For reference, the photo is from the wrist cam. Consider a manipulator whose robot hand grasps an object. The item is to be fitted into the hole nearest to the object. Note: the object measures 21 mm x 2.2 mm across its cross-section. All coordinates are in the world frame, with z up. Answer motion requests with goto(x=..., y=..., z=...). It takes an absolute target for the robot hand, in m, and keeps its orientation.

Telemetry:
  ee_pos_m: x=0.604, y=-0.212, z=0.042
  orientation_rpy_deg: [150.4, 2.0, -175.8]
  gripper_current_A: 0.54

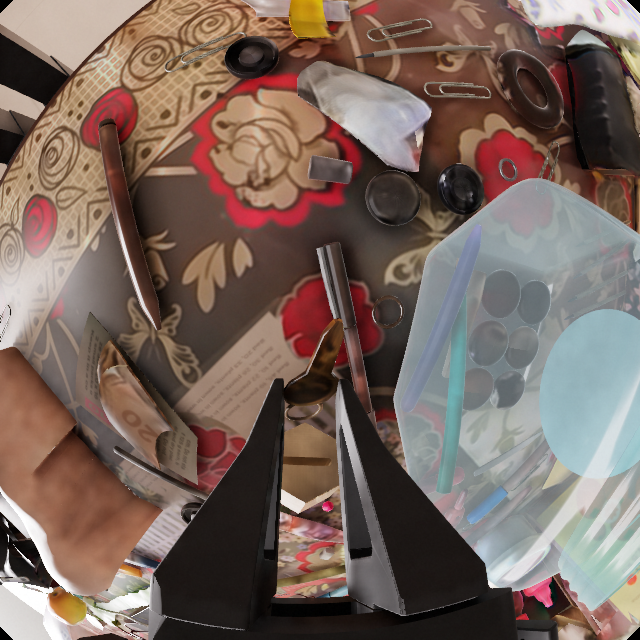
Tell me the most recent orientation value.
[150.4, 2.0, -175.8]
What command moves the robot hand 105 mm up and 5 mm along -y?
goto(x=0.604, y=-0.217, z=0.147)
